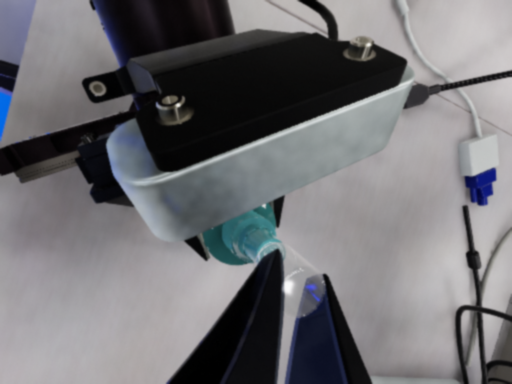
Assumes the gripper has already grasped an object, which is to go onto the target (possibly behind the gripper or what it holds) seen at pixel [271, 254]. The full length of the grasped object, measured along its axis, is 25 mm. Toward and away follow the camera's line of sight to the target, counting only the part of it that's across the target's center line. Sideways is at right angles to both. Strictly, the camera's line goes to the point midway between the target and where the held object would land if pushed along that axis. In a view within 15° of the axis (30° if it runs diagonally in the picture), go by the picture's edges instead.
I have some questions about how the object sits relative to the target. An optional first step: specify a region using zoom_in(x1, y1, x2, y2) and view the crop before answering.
zoom_in(240, 210, 340, 310)
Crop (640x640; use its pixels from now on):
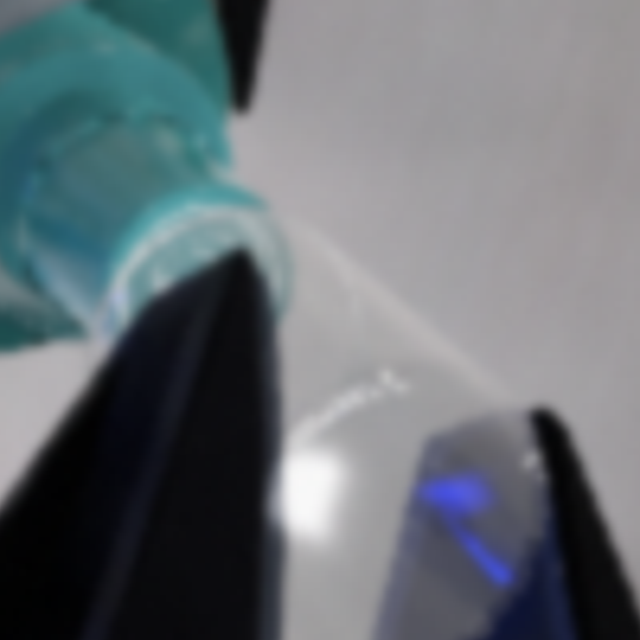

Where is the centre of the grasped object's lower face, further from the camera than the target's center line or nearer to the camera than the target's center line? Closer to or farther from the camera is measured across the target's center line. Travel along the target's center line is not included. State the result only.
Further

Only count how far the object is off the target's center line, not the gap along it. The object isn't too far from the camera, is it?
Yes, it is.
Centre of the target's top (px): (202, 287)
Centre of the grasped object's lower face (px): (227, 352)
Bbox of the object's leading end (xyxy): [84, 206, 362, 494]
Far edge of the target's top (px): (269, 350)
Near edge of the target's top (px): (131, 222)
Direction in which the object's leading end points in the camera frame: [-0.30, -0.13, 0.94]
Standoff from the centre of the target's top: 1.6 mm
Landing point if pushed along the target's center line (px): (218, 343)
